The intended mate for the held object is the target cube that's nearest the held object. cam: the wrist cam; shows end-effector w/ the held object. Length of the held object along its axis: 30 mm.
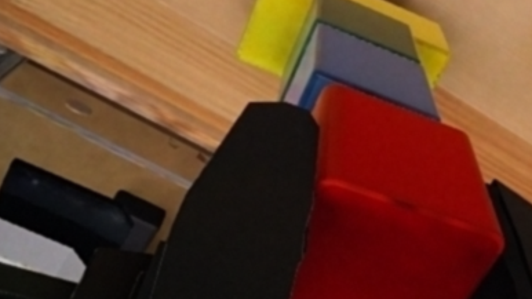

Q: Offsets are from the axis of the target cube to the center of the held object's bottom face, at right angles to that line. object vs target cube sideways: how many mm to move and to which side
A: 3.5 mm, left
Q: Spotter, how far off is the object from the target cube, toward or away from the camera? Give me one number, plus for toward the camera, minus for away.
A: +3.7 mm
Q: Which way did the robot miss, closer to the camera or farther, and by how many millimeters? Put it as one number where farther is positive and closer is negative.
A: -3.7 mm
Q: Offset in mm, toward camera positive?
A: 3.7 mm
